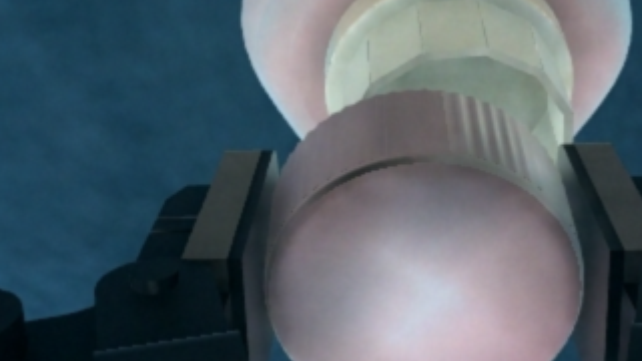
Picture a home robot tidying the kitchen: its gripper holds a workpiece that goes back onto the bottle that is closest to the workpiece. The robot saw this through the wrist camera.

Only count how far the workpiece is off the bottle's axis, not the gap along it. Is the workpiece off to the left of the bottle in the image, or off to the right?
It's off to the left.
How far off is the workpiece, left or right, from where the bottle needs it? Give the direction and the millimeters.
7.1 mm left
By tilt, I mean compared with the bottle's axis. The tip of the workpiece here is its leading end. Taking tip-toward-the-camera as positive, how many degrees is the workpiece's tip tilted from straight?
-6 degrees
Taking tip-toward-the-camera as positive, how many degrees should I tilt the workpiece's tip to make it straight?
6 degrees
